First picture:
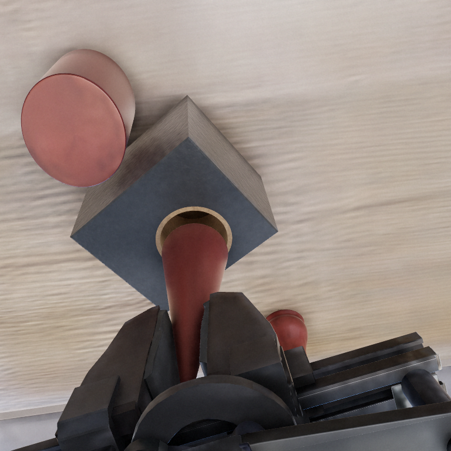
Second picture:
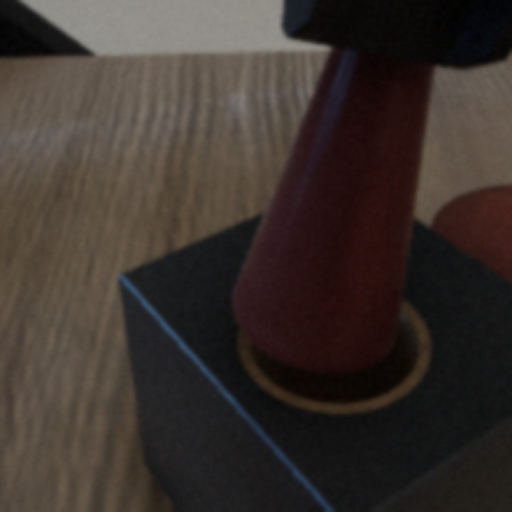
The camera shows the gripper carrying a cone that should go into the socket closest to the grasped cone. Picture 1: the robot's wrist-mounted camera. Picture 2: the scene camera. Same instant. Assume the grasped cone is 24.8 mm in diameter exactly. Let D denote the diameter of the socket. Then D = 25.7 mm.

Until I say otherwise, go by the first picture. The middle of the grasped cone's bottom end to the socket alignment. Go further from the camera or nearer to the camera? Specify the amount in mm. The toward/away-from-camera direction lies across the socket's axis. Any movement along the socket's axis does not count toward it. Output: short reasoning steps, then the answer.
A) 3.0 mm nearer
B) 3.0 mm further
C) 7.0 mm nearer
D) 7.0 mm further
The first picture: leading end at [194, 253], socket at [194, 240]
The second picture: leading end at [314, 313], socket at [333, 338]
Let g be the gap along the axis, d the offset away from the first picture's camera, and s the offset to the right in the first picture
s ≈ 0.1 mm
In the first picture it looks 5.2 mm out along the axis: 0.54 g + 0.84 d = 5.2
In the second picture it looks 3.4 mm out along the axis: 0.72 g - 0.02 d - 0.7 s = 3.4
Solving: g = 4.9 mm, d = 3.0 mm
So: A
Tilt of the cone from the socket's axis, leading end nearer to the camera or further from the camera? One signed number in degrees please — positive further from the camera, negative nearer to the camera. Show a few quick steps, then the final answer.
Leading end at [194, 253]
50 mm back along its center line: [190, 325]
If it were straight, that would be at [198, 351]
The difference has a component of 23.7 px nearer to the camera
At about 2.6 px/mm, that's 23.7 / 2.6 = 9.1 mm
Its rear end leans asin(9.1 / 50) = 10° that way, so its leading end points further from the camera
So: 10
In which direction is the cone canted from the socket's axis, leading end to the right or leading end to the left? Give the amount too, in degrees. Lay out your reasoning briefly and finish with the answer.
Leading end at [194, 253]
50 mm back along its center line: [190, 325]
If it were straight, that would be at [198, 351]
The difference has a component of 6.9 px to the left
At about 3.52 px/mm, that's 6.9 / 3.52 = 2.0 mm
Its rear end leans asin(2.0 / 50) = 2° that way, so its leading end points to the right
So: Right, 2 degrees
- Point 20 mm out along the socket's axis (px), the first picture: [195, 271]
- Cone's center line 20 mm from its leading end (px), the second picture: [343, 203]
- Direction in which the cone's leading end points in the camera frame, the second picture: [-0.16, 0.83, 0.53]
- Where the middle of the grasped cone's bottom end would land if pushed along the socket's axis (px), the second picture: [313, 338]
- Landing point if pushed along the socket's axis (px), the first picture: [194, 246]
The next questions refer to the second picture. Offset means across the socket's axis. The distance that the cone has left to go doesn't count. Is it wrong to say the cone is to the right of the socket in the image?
Yes
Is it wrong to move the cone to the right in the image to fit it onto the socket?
No
